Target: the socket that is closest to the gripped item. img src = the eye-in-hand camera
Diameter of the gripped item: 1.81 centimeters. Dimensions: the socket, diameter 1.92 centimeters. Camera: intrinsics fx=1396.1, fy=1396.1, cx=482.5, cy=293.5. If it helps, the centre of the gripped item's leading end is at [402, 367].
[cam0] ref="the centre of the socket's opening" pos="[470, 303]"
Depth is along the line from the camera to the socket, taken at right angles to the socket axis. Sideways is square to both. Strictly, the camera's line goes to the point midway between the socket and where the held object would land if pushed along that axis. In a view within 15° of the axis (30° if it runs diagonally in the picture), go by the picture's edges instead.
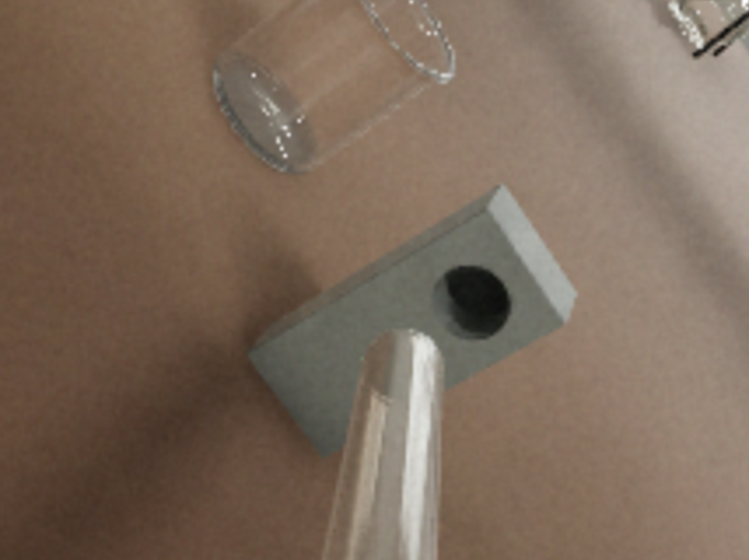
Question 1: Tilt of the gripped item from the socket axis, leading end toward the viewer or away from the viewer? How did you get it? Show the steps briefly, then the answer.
Leading end at [402, 367]
50 mm back along its center line: [392, 454]
If it were straight, that would be at [338, 473]
The difference has a component of 39.6 px toward the viewer
At about 4.6 px/mm, that's 39.6 / 4.6 = 8.6 mm
Its rear end leans asin(8.6 / 50) = 10° that way, so its leading end points away from the viewer
Answer: away
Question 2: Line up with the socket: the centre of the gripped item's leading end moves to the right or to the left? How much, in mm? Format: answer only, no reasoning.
right, 6.5 mm
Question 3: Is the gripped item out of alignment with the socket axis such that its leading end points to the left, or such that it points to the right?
left
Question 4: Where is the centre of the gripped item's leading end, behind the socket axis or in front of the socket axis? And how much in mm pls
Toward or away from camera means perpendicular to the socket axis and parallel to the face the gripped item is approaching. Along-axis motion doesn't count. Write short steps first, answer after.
Leading end at [402, 367], socket at [470, 303]
Gap along the axis ≈ 32.2 mm
Pushed straight in, it lands at [434, 313]
Its miss has a component of 26.9 px away from the viewer
Scale that way ≈ 3.78 px/mm
Offset = 26.9 / 3.78 = 7.1 mm
Answer: behind, 7.1 mm
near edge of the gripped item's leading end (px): [420, 332]
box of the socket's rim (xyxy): [431, 265, 510, 340]
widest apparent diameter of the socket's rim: 80 px
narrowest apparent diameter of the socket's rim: 73 px
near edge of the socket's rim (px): [489, 271]
